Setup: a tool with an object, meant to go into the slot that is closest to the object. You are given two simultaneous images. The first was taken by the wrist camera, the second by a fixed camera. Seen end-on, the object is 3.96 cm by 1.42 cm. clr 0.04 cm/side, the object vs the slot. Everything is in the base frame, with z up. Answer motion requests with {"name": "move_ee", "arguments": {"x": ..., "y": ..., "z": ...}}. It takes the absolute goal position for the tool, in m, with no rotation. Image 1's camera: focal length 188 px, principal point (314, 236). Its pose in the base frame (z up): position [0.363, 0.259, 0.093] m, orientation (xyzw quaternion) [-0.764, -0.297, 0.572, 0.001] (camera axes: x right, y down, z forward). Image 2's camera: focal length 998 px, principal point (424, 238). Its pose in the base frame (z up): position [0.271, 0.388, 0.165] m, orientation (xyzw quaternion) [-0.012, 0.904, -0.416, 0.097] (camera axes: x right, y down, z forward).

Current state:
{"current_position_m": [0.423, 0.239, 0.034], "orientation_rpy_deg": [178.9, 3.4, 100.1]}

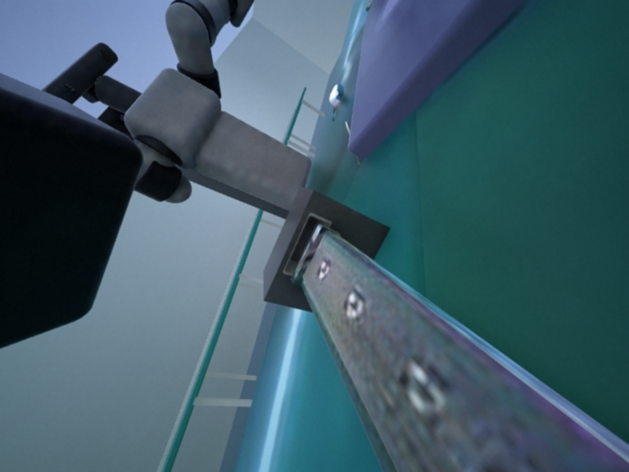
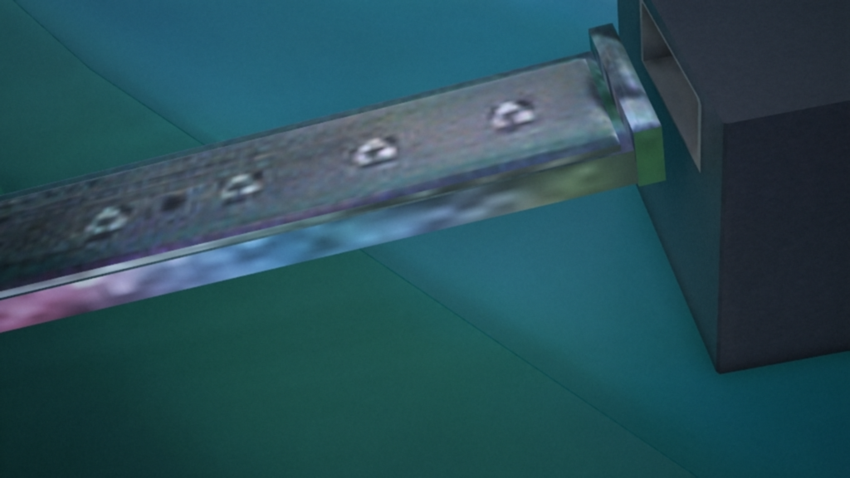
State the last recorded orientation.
[178.9, 3.4, 100.1]
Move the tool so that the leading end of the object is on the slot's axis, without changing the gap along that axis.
{"name": "move_ee", "arguments": {"x": 0.423, "y": 0.241, "z": 0.038}}
